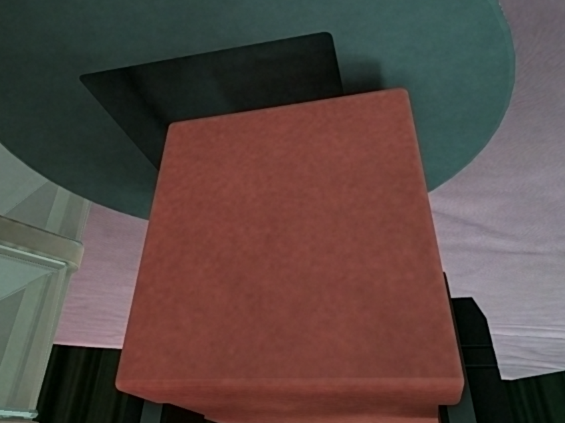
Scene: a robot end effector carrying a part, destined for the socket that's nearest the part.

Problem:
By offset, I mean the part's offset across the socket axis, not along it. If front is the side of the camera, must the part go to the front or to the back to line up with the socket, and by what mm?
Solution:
To the front, 6.8 mm.
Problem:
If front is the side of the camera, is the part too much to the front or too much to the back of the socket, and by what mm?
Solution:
Too much to the back, 6.8 mm.
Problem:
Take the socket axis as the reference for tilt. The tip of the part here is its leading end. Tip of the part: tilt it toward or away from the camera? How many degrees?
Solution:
Toward, 2°
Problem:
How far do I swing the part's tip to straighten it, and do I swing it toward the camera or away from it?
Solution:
2°, toward the camera
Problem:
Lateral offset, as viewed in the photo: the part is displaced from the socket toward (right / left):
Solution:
Right
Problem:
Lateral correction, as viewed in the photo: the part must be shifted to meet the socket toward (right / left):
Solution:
Left
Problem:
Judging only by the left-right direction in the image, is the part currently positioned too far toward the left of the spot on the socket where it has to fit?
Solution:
No
